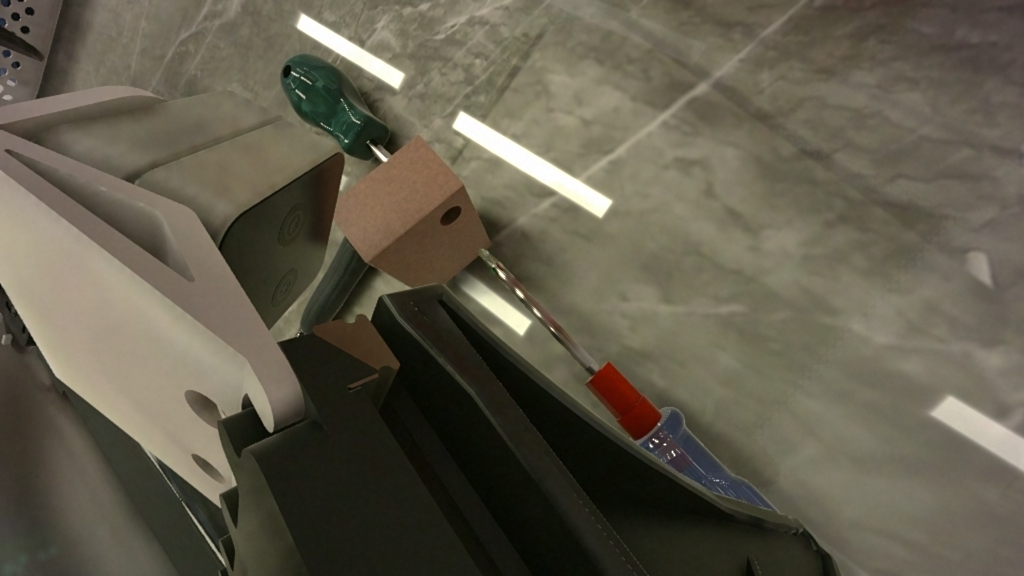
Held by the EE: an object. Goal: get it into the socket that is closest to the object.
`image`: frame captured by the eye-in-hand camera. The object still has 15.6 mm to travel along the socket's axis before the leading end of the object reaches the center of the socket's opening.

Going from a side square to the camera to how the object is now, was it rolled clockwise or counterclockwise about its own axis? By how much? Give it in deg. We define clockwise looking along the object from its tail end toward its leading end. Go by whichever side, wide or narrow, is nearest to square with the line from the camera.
Can't tell exactly from this view: somewhere between 23 degrees clockwise and 16 degrees counterclockwise. I'd look again from closer, or from another side.
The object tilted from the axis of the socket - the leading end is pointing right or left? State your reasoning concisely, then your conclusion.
Leading end at (478, 248)
50 mm back along its center line: (574, 349)
If it were straight, that would be at (569, 353)
The difference has a component of 5.7 px right
At about 2.98 px/mm, that's 5.7 / 2.98 = 1.9 mm
Its tail end leans asin(1.9 / 50) = 2° that way, so its leading end points left
=> left
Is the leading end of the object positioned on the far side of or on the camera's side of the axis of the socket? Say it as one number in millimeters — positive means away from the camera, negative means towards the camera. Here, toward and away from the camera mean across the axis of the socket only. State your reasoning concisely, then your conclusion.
Leading end at (478, 248), socket at (450, 216)
Gap along the axis ≈ 15.6 mm
Pushed straight in, it lands at (453, 219)
Its miss has a component of 4.0 px away from the camera
Scale that way ≈ 1.29 px/mm
Offset = 4.0 / 1.29 = 3.1 mm
=> 3.1
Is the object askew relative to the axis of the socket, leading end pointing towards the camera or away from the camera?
away
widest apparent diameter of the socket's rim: 26 px
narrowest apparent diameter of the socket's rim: 13 px
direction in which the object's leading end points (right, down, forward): [-0.66, -0.70, 0.27]
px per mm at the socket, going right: 2.7
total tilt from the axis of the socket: 3 degrees
